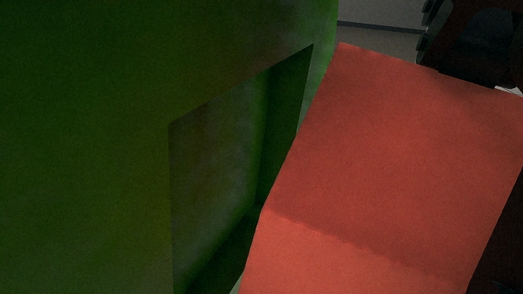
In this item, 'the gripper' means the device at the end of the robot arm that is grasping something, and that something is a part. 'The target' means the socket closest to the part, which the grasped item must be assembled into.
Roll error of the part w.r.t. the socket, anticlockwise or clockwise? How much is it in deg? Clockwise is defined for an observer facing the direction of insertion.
5° anticlockwise

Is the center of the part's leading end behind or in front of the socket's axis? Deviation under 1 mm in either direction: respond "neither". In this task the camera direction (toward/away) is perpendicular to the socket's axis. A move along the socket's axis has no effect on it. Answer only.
In front

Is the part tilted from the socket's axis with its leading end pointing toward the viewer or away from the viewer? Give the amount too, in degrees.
9° toward

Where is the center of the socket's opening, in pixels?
(252, 191)

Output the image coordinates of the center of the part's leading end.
(277, 206)

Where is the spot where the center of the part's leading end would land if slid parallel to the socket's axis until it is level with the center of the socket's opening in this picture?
(244, 193)
